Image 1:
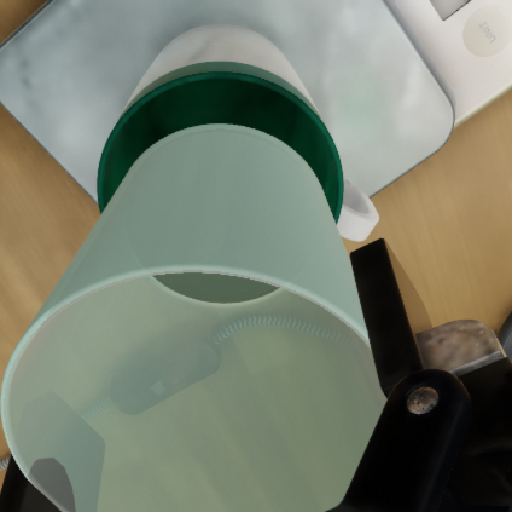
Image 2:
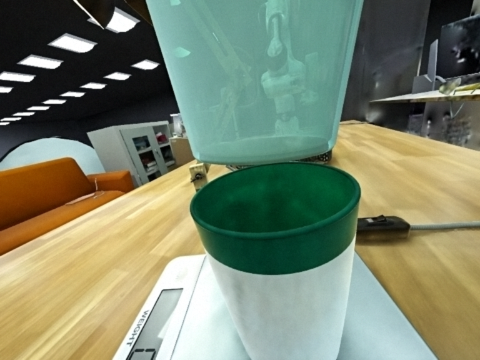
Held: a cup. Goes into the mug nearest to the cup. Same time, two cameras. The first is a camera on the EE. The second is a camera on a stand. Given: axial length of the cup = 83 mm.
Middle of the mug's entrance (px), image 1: (220, 196)
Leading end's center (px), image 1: (222, 219)
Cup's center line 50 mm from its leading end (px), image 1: (211, 329)
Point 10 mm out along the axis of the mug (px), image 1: (220, 209)
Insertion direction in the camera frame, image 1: [-0.01, -0.47, 0.88]
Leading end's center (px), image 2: (260, 150)
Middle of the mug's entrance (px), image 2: (266, 184)
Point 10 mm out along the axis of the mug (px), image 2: (263, 164)
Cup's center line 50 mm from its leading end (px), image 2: (251, 10)
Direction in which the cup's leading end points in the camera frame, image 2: [0.10, 0.94, 0.32]
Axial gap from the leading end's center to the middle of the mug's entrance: 17 mm
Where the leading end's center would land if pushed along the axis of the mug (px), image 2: (265, 184)
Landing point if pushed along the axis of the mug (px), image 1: (222, 195)
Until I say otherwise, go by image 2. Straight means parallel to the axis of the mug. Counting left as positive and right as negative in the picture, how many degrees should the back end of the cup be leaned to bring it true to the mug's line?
5°
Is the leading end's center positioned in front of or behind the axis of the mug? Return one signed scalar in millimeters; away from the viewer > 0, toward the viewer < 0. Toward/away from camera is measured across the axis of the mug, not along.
0
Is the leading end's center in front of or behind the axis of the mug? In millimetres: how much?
0 mm
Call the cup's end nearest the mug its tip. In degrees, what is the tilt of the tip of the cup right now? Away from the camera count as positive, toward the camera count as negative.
-2°
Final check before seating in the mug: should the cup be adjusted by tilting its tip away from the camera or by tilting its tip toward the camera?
It should be adjusted by tilting its tip 2° away from the camera.
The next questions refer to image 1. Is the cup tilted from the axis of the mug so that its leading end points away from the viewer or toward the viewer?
Toward
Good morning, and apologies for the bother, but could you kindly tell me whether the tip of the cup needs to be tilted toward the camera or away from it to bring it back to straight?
Away
